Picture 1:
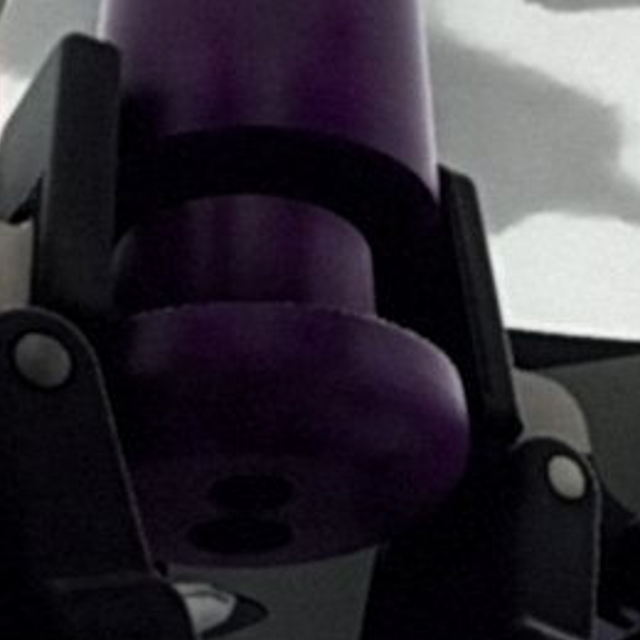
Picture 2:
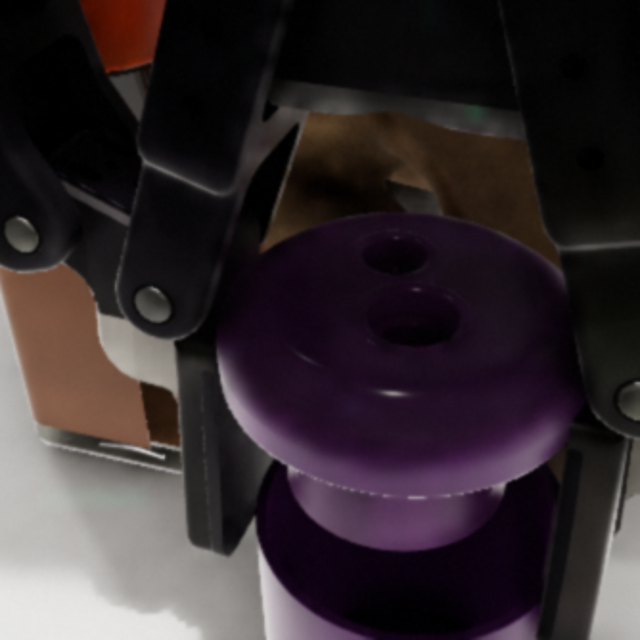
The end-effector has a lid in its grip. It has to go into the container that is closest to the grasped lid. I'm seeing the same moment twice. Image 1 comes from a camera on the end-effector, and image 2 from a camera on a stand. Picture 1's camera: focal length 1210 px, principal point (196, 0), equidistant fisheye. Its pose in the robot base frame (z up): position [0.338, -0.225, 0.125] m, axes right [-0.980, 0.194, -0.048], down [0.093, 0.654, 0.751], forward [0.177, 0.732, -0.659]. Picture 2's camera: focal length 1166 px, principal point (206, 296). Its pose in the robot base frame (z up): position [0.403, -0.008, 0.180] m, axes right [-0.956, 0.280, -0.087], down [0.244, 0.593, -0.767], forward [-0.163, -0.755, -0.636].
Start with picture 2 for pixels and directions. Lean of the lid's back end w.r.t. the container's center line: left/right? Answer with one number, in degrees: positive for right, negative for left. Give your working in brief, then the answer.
Leading end at (394, 469)
30 mm back along its center line: (405, 289)
If it were straight, that would be at (398, 299)
The difference has a component of 5.8 px right
At about 8.49 px/mm, that's 5.8 / 8.49 = 0.7 mm
Its back end leans asin(0.7 / 30) = 1° that way, so its leading end points left
=> 1
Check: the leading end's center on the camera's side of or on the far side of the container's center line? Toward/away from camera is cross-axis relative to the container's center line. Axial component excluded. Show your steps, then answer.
Picture 2: leading end at (394, 469), container at (410, 510)
Picture 1: leading end at (241, 268), container at (257, 230)
Let g be the gap along the axis, d the offset away from picture 2's camera, and s the offset to the right in picture 2
s ≈ -2.3 mm
In picture 2 it looks 5.4 mm out along the axis: 0.64 g + 0.77 d + 0.01 s = 5.4
In picture 1 it looks 4.3 mm out along the axis: 0.86 g - 0.49 d + 0.14 s = 4.3
Solving: g = 6.4 mm, d = 1.7 mm
=> far side
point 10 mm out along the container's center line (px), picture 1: (255, 306)
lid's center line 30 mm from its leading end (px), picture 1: (244, 518)
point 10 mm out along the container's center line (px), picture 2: (412, 461)
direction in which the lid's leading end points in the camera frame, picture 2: [0.05, 0.81, 0.59]
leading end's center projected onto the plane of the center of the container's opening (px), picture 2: (394, 499)
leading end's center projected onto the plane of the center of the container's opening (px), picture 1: (243, 220)
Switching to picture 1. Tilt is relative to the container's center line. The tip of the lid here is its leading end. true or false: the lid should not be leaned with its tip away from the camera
true
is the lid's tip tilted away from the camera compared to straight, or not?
yes
